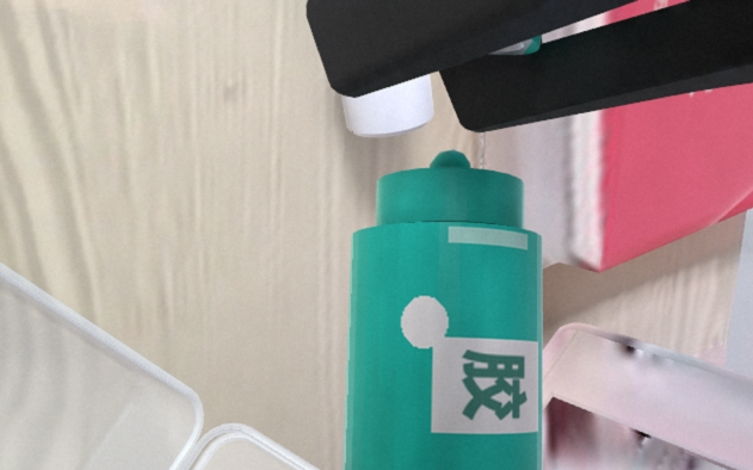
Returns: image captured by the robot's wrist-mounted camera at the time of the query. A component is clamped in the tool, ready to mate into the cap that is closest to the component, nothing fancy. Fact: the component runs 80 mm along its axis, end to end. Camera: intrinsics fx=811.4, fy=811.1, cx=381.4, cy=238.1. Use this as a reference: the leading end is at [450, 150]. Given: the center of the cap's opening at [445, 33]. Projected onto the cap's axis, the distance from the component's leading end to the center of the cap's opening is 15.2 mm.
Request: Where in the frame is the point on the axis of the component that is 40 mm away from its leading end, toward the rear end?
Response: [446, 455]

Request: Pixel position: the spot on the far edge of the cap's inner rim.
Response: [444, 46]

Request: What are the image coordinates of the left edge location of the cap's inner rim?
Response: [367, 19]

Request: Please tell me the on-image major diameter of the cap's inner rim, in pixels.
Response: 157 px

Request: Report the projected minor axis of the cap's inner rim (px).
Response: 29 px

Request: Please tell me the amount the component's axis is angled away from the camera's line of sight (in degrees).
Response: 75°

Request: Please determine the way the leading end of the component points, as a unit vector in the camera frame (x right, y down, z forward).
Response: [0.02, -0.99, 0.16]

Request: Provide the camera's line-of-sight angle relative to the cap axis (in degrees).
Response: 80°

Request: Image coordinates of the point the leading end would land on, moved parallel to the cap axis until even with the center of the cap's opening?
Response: [471, 37]

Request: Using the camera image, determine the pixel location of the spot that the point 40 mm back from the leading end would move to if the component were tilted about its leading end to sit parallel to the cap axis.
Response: [395, 434]

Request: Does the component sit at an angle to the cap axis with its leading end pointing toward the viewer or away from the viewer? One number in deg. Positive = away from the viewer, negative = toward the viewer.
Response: 13

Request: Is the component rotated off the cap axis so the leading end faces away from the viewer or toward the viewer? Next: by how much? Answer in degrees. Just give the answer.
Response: Away, 13°

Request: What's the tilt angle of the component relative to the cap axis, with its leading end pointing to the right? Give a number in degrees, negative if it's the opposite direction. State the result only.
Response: -10

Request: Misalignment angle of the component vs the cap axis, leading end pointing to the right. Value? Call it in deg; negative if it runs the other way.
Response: -10

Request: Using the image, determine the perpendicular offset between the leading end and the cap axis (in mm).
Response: 3.6 mm

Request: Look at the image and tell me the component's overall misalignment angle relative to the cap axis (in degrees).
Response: 17°
